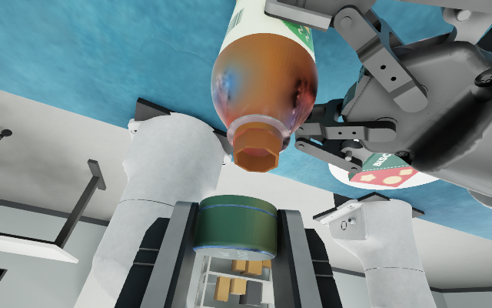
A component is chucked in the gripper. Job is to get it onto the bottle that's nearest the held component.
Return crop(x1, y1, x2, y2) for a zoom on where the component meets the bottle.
crop(140, 40, 400, 300)
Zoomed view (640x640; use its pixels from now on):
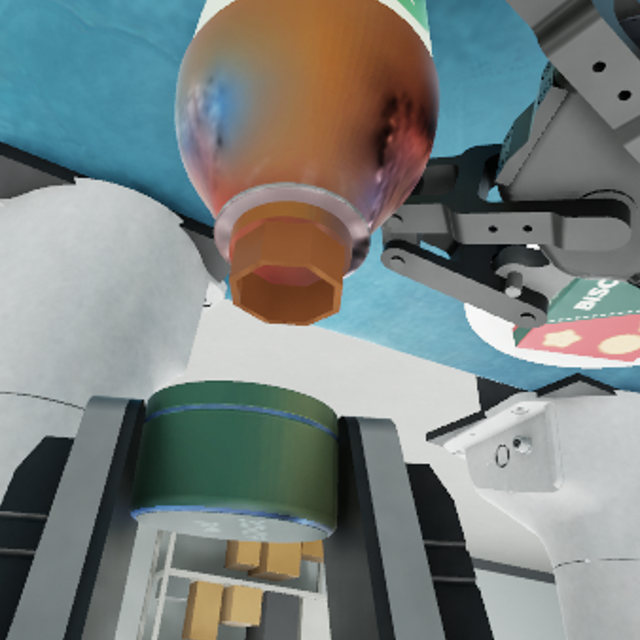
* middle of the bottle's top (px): (285,295)
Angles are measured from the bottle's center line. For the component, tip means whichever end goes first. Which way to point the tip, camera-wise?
Away from the camera.
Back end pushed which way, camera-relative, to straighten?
Toward the camera.
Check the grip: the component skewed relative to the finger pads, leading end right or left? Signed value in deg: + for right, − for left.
1.7
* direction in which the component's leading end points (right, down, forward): [0.08, -0.85, 0.52]
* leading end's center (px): (242,415)
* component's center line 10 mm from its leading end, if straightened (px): (233,483)
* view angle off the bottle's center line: 55.5°
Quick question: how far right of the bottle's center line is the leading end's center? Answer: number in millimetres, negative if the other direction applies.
-5
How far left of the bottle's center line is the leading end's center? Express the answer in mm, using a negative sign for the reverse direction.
5
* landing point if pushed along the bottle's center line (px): (262,262)
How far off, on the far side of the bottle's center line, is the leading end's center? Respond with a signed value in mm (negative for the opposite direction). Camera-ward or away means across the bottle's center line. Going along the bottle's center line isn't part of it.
-10
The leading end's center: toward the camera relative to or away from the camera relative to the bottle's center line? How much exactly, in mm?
10 mm toward
